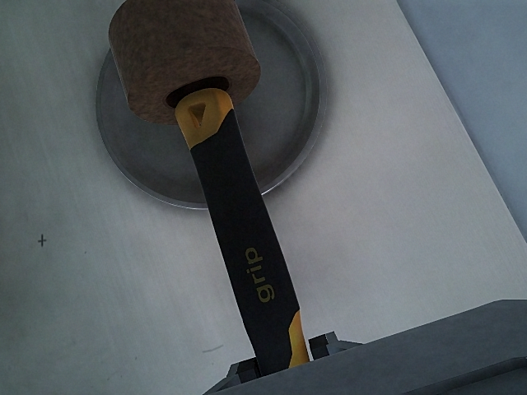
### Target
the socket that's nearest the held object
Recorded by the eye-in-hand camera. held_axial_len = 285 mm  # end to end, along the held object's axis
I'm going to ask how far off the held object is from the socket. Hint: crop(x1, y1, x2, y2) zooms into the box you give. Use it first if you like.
crop(20, 0, 340, 320)
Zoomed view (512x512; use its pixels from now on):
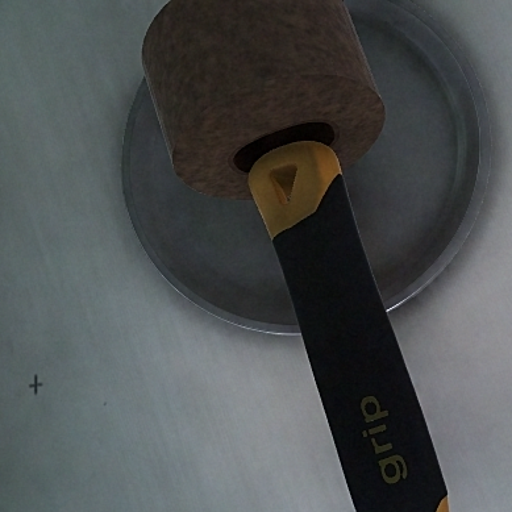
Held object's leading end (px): x=288, y=156
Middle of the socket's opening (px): x=285, y=149
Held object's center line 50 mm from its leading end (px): x=323, y=267
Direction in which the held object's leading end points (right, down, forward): [-0.31, -0.92, 0.25]
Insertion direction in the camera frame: [-0.33, -0.93, 0.13]

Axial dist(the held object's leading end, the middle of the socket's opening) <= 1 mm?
Yes
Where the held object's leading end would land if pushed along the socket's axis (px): x=287, y=154
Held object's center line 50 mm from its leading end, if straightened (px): x=327, y=271

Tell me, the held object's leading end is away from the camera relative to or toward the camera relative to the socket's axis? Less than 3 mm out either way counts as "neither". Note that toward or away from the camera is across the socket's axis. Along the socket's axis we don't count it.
Away

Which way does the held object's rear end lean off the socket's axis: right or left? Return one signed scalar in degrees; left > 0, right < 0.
+1

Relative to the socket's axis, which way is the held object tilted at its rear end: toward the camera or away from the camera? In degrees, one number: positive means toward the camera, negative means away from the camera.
+7

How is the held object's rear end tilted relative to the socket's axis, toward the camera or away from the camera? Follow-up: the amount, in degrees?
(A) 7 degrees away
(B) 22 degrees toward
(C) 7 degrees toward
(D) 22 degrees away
C
